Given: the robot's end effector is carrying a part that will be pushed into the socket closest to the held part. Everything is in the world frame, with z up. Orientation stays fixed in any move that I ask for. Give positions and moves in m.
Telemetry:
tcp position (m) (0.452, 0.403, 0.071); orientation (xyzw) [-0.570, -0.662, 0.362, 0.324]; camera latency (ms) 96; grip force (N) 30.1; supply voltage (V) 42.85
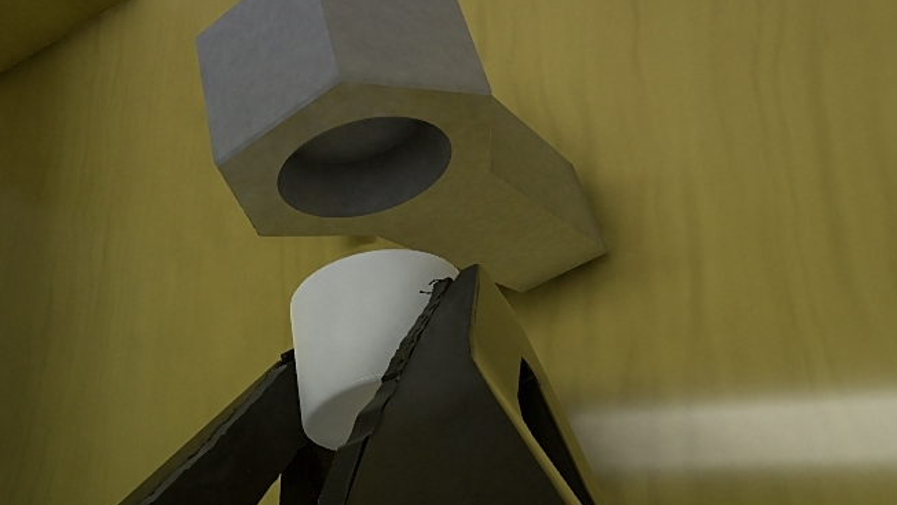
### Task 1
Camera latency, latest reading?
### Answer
96 ms
